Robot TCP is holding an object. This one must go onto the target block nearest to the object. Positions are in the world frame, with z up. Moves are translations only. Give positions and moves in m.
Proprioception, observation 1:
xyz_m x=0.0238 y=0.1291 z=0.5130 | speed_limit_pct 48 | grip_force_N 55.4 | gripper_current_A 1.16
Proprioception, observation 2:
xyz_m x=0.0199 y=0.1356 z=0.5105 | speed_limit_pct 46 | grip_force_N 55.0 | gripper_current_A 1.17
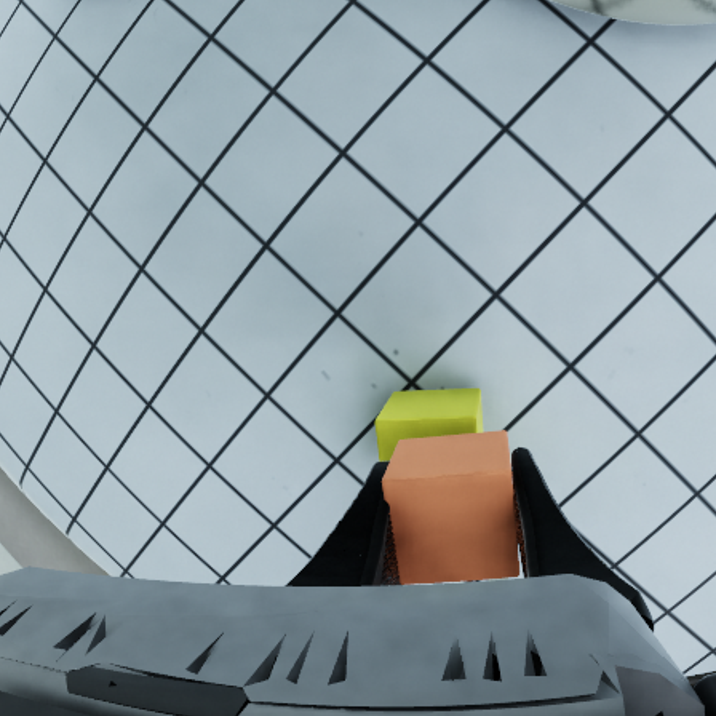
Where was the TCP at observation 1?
x=0.0238 y=0.1291 z=0.5130
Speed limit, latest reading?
46%
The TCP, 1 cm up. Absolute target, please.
x=0.0199 y=0.1356 z=0.5205
